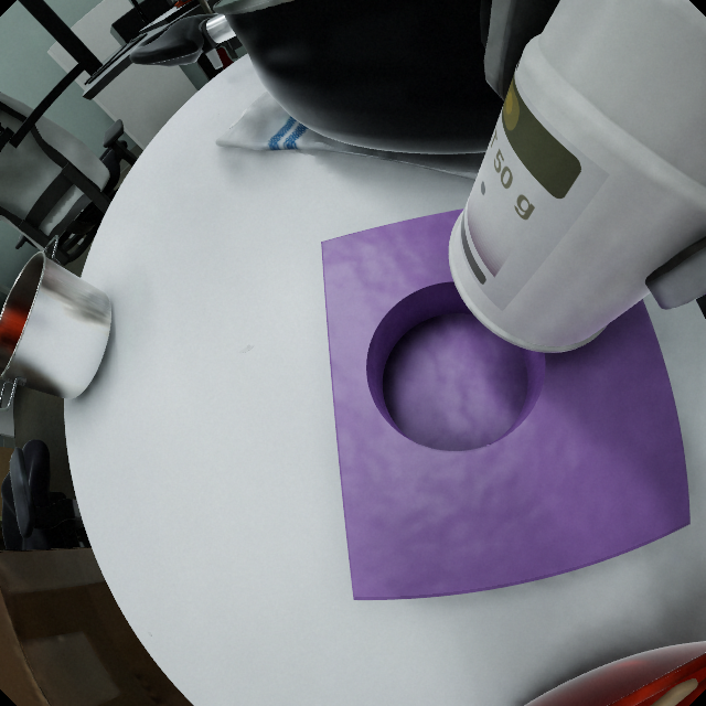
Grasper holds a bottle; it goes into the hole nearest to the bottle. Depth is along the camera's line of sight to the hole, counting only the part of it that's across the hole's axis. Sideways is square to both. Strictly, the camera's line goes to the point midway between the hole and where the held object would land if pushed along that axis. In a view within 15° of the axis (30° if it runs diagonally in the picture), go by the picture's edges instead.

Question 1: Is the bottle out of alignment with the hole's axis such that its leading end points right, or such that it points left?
left
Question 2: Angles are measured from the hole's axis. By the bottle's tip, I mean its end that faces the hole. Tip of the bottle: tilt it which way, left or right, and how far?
11° to the right
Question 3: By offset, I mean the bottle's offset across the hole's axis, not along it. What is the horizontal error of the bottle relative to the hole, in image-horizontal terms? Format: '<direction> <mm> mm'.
right 14 mm
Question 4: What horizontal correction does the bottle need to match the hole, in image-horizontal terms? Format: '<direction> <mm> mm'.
left 14 mm
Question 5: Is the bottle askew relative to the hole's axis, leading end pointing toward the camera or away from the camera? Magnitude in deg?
3° away
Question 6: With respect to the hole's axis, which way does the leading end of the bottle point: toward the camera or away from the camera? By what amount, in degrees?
3° away
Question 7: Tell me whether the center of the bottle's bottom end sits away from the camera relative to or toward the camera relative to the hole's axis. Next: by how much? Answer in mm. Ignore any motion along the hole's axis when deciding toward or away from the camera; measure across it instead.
27 mm away
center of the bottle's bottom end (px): (538, 264)
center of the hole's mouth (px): (456, 360)
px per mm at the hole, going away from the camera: 3.7
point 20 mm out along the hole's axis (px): (456, 332)
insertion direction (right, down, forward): [0.28, 0.30, 0.91]
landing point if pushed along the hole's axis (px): (528, 289)
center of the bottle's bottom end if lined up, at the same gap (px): (456, 343)
